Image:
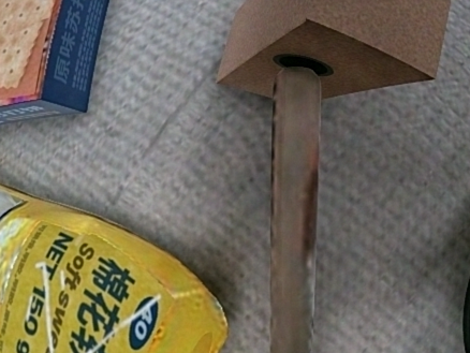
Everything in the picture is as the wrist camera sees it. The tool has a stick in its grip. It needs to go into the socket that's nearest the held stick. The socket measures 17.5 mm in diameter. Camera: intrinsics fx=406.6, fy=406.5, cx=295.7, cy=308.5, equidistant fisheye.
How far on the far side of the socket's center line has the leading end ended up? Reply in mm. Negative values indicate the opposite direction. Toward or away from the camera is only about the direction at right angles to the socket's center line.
1.0
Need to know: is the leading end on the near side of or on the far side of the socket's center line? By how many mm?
1.0 mm to the far side
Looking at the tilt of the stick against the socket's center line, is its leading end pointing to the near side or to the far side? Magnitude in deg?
1.9° to the far side
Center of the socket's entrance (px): (303, 65)
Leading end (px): (297, 71)
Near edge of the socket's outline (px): (305, 58)
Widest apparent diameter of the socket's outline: 50 px
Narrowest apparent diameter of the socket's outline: 14 px
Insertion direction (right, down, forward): [0.23, -0.93, -0.28]
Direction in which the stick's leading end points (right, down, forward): [0.02, -0.96, -0.27]
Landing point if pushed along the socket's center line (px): (298, 65)
